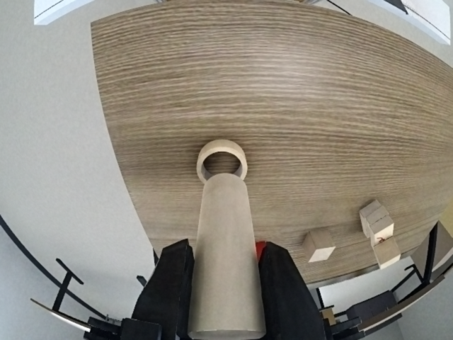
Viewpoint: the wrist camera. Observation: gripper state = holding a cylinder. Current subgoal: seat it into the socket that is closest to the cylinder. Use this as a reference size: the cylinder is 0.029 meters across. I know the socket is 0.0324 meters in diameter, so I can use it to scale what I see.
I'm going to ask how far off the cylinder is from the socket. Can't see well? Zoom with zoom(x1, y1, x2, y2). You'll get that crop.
zoom(90, 80, 350, 340)
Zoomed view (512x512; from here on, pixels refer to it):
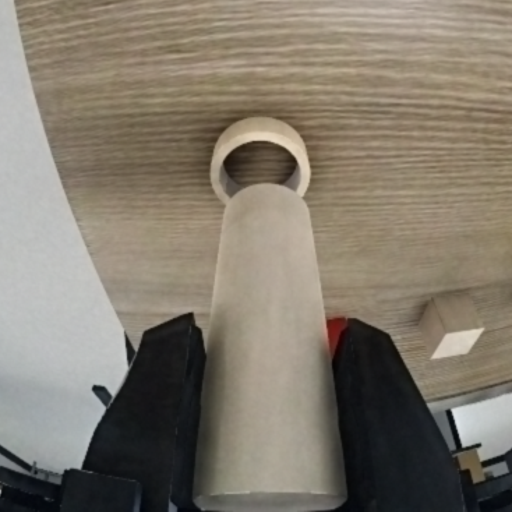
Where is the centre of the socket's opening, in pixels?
(260, 177)
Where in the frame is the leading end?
(266, 219)
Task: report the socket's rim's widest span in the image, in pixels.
81
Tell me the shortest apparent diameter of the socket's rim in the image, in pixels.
68
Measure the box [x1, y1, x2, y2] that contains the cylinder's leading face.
[223, 182, 309, 251]
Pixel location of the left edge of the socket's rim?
(219, 177)
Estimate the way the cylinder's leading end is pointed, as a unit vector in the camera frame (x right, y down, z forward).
[-0.01, -0.51, 0.86]
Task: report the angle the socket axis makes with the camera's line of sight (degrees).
32
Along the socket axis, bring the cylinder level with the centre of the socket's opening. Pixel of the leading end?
(265, 173)
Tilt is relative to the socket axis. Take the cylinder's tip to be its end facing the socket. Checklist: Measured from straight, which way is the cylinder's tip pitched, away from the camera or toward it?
The tip is pitched 2° away from the camera.
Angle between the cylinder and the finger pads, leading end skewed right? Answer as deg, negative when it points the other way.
0
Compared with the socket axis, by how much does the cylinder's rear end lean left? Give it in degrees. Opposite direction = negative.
1
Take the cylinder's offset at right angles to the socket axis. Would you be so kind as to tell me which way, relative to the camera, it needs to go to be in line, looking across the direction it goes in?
Away from the camera
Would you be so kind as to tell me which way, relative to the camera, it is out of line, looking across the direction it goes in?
Toward the camera
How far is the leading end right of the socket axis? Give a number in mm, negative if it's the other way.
2
